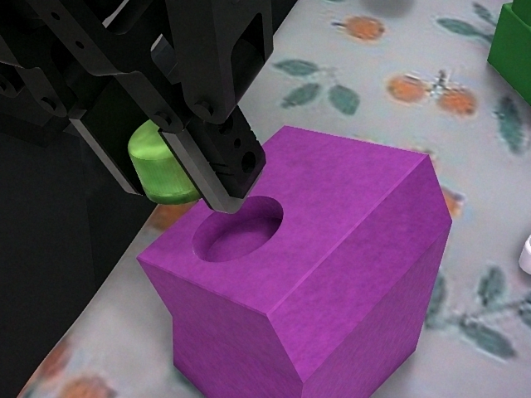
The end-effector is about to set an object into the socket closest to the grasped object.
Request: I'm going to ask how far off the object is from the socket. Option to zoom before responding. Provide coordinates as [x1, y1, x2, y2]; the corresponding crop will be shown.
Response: [60, 138, 320, 398]
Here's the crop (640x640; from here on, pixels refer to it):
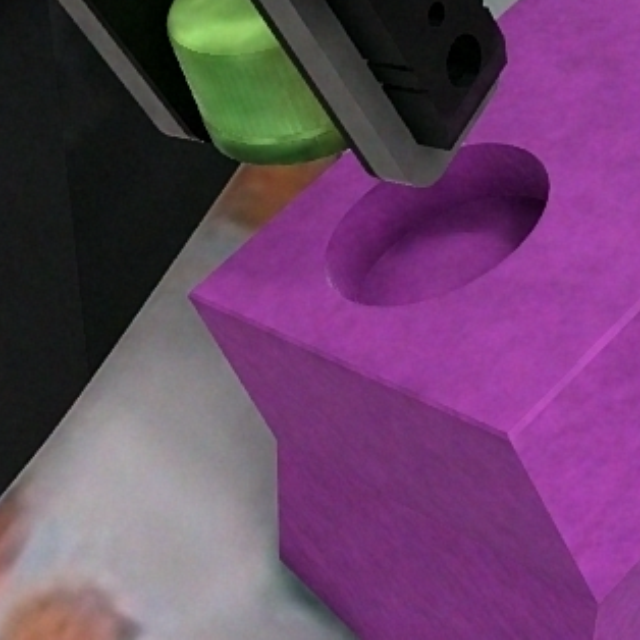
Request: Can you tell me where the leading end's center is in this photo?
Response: (322, 91)
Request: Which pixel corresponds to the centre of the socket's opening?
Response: (435, 222)
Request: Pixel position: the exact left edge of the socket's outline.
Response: (327, 279)
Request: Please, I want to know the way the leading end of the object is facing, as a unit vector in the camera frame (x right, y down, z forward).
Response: [0.28, 0.78, 0.56]
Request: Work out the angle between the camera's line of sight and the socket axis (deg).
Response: 57 deg
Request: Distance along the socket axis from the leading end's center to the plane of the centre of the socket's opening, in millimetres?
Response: 33.1 mm
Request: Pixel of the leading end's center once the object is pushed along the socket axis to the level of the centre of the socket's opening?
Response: (425, 282)
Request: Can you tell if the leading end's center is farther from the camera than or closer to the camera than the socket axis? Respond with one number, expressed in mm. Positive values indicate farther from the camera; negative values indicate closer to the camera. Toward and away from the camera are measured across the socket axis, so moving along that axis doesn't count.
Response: -12.1
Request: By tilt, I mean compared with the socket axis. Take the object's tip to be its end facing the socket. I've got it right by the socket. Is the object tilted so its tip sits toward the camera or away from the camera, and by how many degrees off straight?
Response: Tip away from the camera, 2°
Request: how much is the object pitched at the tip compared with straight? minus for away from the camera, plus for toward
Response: -2°
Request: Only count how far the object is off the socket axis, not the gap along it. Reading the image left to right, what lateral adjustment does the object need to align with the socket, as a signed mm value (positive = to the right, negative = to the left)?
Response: +5.1 mm
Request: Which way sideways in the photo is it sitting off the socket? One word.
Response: left
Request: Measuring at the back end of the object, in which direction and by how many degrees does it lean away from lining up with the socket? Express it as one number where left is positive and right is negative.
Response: -5°
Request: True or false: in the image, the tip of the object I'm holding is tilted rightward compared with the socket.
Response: False
